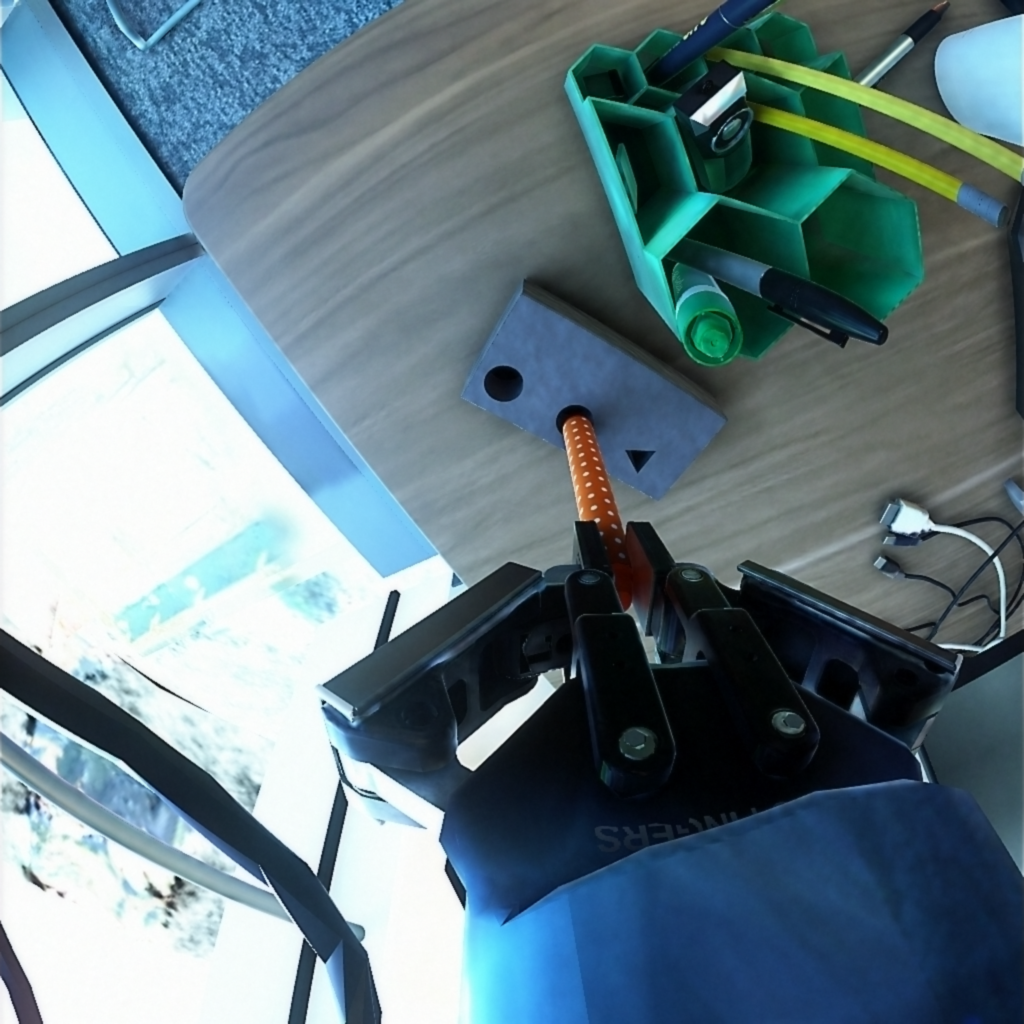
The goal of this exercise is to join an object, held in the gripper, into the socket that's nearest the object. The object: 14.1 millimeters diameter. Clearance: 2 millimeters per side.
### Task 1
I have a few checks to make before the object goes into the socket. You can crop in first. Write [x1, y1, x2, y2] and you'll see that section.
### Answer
[520, 380, 630, 490]
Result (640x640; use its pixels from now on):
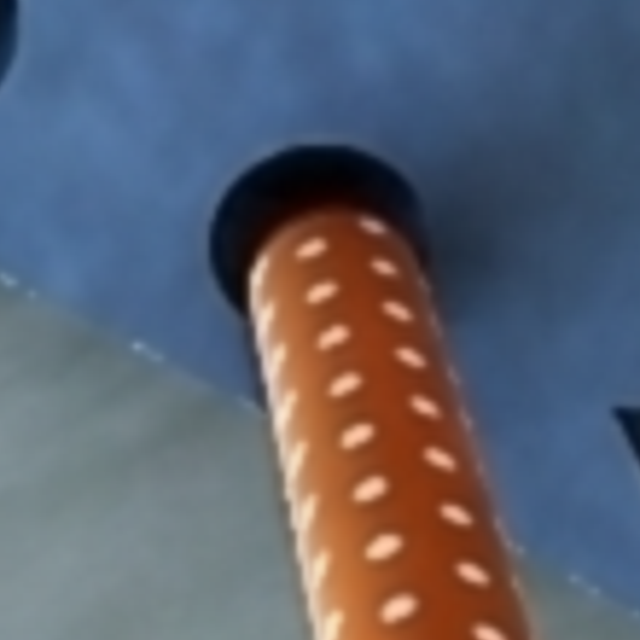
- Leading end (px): [333, 279]
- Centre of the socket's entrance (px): [319, 245]
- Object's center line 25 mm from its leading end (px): [370, 426]
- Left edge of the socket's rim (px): [209, 259]
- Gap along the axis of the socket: 1.0 mm
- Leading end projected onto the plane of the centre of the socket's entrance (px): [332, 273]
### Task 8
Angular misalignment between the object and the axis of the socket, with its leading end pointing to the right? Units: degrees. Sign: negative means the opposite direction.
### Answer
-3
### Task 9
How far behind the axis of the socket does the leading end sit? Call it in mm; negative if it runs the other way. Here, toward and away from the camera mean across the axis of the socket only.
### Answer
+2.8
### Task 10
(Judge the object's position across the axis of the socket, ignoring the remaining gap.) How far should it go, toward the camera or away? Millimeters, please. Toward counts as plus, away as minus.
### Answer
+2.8 mm
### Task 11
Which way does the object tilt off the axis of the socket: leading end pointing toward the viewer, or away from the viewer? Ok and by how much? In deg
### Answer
1° away
